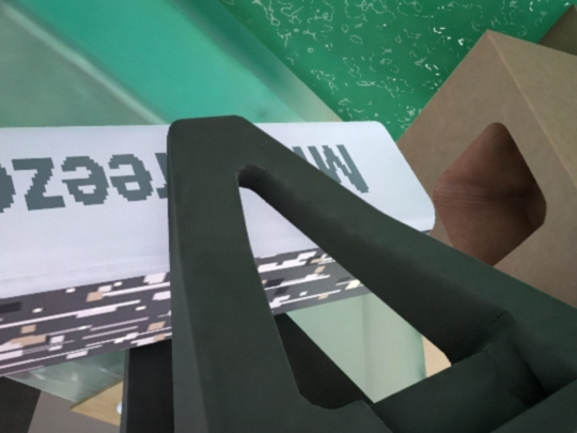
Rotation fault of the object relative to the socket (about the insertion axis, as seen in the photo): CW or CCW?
CCW
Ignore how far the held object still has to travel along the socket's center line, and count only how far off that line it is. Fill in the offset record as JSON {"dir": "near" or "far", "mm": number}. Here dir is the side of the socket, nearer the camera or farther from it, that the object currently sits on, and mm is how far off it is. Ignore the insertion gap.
{"dir": "near", "mm": 0.6}
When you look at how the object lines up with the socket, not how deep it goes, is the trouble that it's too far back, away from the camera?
No
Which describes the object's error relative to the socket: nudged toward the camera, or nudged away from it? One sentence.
It's nudged toward the camera.
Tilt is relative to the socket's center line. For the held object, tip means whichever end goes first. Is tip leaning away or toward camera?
away
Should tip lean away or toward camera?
toward
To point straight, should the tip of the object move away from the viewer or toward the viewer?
toward
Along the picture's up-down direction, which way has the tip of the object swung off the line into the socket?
Upward
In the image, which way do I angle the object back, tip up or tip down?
Tip down
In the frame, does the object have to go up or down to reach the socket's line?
It has to go up in the frame.
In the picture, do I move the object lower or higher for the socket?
Move it higher in the picture.
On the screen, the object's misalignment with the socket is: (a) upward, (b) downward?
(b) downward
